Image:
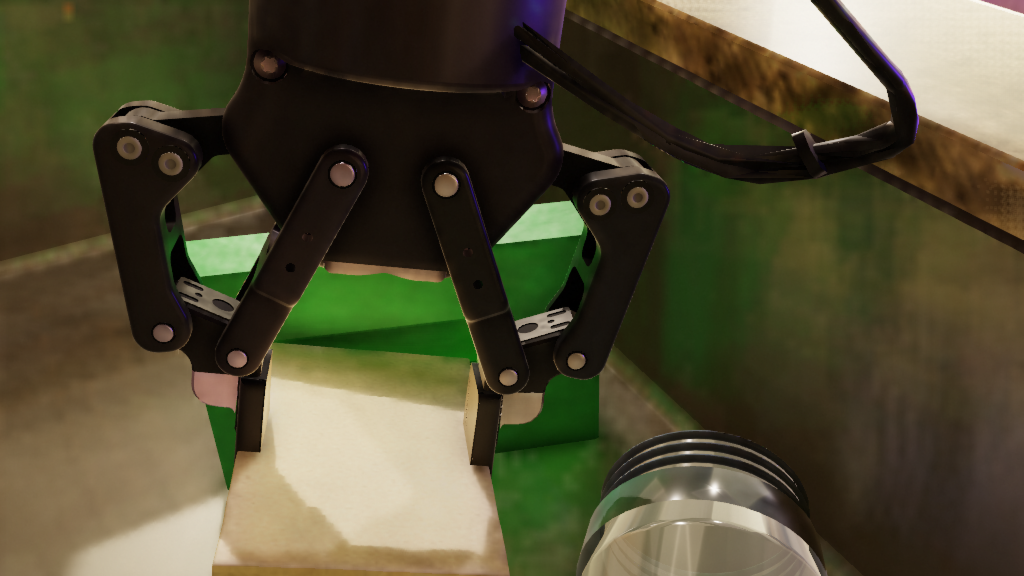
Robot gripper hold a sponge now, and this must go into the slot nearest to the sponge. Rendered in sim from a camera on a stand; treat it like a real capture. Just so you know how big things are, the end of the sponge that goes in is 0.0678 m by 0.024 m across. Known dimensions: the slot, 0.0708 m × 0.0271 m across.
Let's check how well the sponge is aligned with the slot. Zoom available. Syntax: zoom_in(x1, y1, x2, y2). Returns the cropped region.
zoom_in(150, 146, 580, 576)
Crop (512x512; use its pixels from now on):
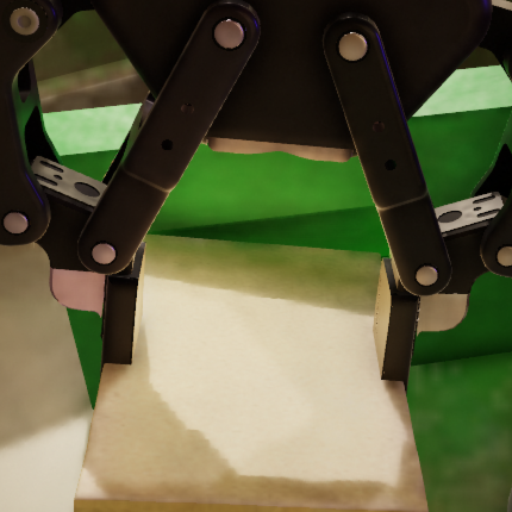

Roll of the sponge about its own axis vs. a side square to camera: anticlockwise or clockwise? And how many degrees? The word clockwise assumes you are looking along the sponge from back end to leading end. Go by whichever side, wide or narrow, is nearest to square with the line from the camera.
4° clockwise

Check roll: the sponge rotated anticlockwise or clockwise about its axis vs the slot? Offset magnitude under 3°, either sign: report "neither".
clockwise

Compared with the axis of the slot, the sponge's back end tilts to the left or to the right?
left

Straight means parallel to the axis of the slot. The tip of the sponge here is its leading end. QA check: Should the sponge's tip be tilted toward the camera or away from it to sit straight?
The tip should be tilted 8° toward the camera.

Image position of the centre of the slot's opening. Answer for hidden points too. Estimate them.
(270, 256)

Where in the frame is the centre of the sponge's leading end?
(256, 279)

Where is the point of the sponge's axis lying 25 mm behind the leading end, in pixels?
(255, 325)

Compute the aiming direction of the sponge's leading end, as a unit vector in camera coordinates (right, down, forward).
[-0.12, -0.41, 0.91]

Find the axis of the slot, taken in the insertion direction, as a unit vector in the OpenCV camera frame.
[-0.15, -0.53, 0.83]

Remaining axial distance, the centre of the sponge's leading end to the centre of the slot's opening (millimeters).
10.3 mm

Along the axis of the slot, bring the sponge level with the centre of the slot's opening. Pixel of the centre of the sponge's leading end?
(255, 257)

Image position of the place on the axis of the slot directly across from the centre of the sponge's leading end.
(272, 278)
